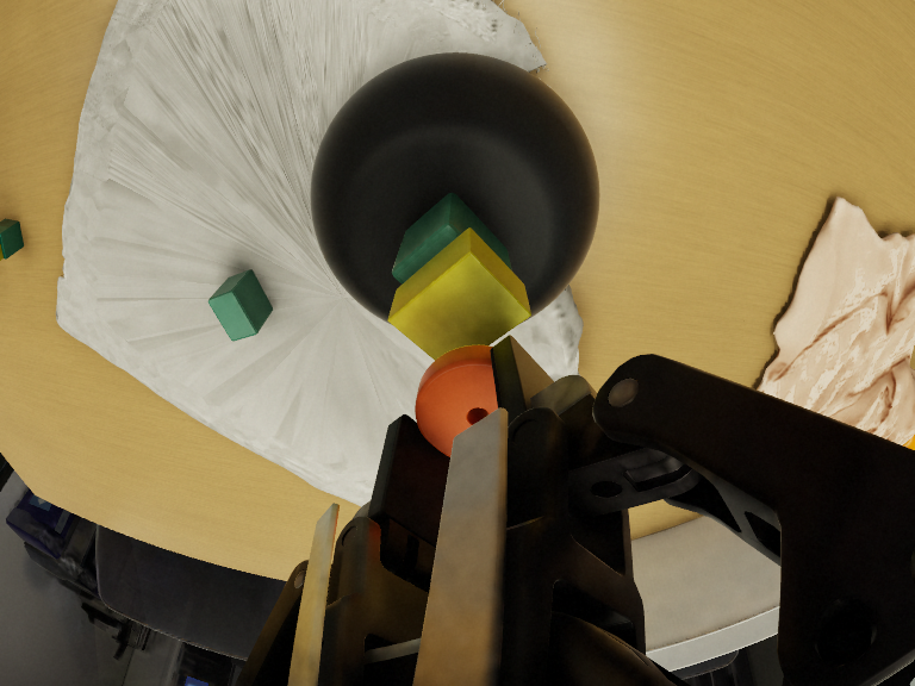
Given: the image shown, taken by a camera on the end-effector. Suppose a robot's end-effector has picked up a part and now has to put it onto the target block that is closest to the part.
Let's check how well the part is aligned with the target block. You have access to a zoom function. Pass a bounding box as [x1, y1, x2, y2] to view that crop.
[320, 230, 600, 510]
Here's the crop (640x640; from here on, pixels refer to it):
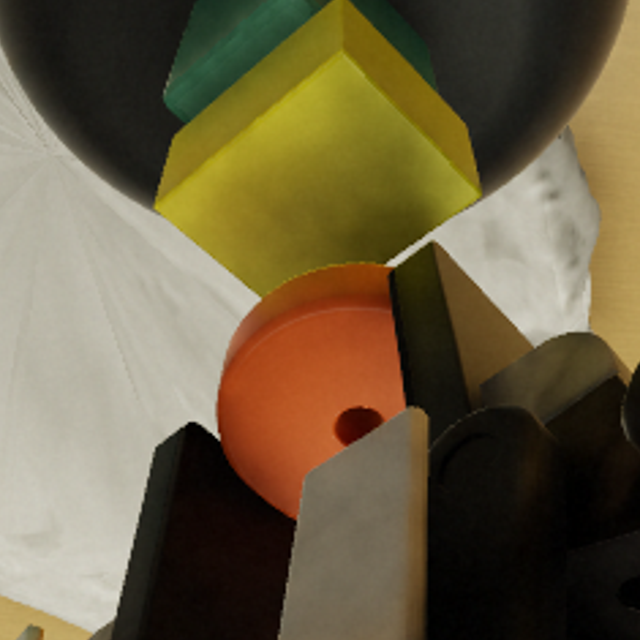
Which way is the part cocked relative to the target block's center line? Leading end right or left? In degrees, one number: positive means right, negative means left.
0
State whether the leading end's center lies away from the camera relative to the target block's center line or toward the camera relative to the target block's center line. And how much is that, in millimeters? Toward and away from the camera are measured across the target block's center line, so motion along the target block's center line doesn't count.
16.8 mm away
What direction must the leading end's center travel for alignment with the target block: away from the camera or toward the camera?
Toward
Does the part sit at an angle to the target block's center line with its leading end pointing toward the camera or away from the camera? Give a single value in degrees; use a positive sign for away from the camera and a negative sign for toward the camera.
10
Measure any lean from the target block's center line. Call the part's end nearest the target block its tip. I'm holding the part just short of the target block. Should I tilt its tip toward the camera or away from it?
Toward the camera.
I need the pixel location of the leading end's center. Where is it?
x=359, y=380
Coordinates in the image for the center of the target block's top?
x=316, y=202
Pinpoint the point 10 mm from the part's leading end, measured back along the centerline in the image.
x=360, y=424
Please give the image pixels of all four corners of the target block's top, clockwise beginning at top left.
x=149, y=208, x=342, y=47, x=486, y=197, x=295, y=330
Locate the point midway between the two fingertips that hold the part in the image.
x=343, y=392
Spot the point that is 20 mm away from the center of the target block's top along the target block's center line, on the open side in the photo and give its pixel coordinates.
x=313, y=293
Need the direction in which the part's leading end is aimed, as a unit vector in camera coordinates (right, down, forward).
[0.03, -0.44, 0.90]
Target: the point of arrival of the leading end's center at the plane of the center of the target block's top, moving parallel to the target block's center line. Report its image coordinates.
x=357, y=298
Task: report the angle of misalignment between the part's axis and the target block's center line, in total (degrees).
10
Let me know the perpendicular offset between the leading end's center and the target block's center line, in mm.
17.7
